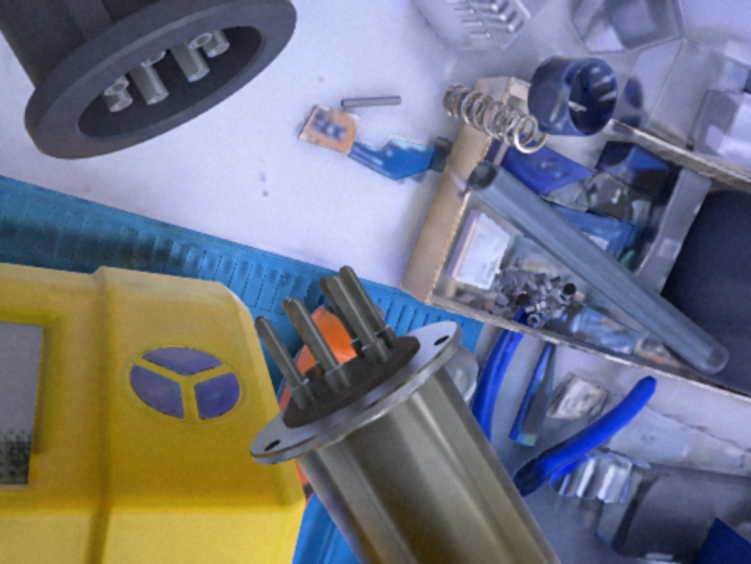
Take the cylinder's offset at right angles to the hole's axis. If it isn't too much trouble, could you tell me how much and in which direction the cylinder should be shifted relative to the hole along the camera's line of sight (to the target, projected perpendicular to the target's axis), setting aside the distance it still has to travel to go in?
7 mm toward the camera
